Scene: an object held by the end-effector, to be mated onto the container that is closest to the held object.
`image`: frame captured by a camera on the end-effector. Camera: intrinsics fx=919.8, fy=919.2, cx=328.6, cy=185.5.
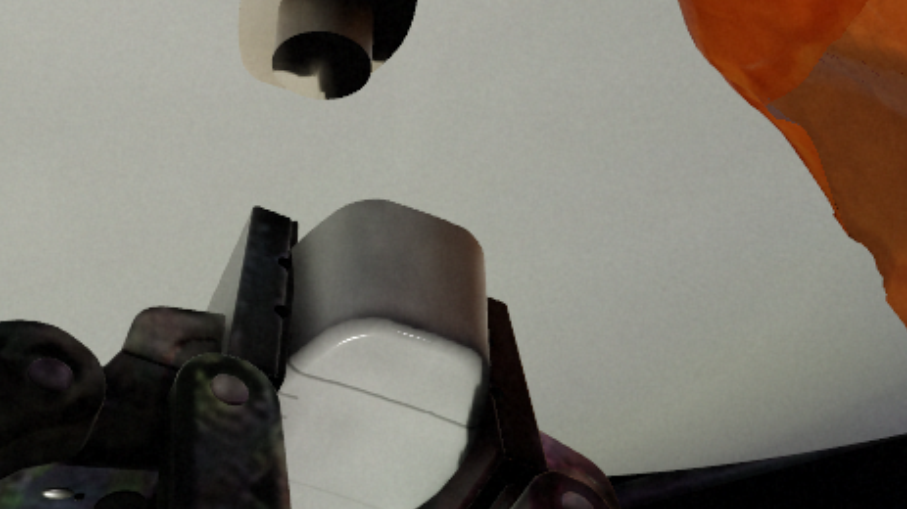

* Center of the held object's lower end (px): (362, 320)
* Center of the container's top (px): (321, 67)
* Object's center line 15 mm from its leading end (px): (357, 398)
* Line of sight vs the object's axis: 45°
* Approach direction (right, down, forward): [0.05, -0.82, 0.57]

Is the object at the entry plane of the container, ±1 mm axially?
No
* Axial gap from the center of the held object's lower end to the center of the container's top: 49.4 mm
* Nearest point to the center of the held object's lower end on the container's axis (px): (302, 314)
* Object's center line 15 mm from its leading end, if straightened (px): (358, 417)
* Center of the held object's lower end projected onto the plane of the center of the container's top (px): (370, 73)

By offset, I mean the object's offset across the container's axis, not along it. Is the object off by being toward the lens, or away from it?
Away from the lens, 0.8 mm.

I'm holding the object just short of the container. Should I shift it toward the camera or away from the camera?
I should shift it toward the camera.

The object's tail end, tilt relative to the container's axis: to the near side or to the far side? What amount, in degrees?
19° to the near side

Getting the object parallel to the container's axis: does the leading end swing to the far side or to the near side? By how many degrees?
19° to the near side

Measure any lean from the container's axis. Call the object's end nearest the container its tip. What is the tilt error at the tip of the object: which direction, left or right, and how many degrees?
Right, 2°
